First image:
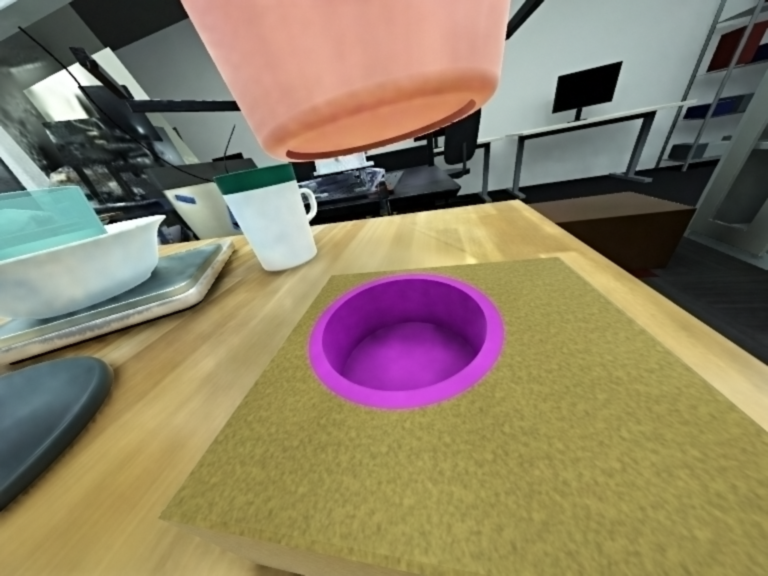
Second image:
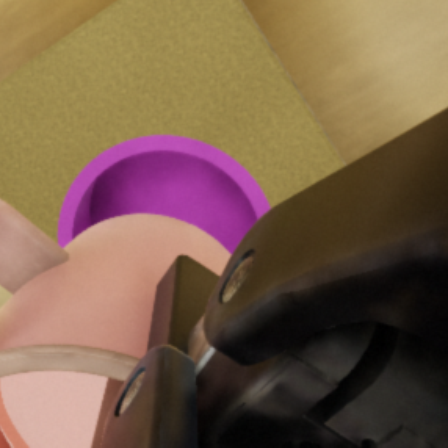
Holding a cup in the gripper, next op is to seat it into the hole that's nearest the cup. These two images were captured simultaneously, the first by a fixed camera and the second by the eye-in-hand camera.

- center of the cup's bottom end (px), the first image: (377, 136)
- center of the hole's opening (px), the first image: (400, 318)
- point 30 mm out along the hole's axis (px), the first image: (386, 240)
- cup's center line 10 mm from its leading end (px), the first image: (366, 77)
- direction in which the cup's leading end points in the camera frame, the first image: [0.22, 0.88, 0.43]
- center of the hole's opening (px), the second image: (164, 242)
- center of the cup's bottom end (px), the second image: (150, 305)
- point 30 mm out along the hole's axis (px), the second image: (153, 281)
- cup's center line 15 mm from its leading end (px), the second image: (139, 341)
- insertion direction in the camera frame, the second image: [0.15, -0.22, 0.96]
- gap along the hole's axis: 56 mm
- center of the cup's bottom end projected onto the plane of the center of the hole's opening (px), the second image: (173, 227)
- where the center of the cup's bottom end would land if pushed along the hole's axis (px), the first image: (407, 327)
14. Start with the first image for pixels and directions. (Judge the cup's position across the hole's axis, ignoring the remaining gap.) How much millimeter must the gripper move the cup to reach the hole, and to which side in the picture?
2 mm to the left
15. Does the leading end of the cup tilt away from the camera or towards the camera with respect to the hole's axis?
towards
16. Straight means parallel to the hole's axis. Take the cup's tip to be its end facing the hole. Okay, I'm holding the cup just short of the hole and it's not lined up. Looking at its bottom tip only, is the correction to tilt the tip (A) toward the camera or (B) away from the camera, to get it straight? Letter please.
B
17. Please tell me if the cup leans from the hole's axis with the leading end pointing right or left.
right
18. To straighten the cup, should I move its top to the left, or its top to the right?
Top to the right
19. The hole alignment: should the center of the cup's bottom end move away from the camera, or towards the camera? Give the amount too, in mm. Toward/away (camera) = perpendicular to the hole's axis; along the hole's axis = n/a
5 mm away
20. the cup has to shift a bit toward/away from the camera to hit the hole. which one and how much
away, 5 mm
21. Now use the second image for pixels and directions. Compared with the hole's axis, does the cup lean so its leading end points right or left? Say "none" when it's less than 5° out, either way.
none
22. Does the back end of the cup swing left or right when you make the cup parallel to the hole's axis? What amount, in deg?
0°
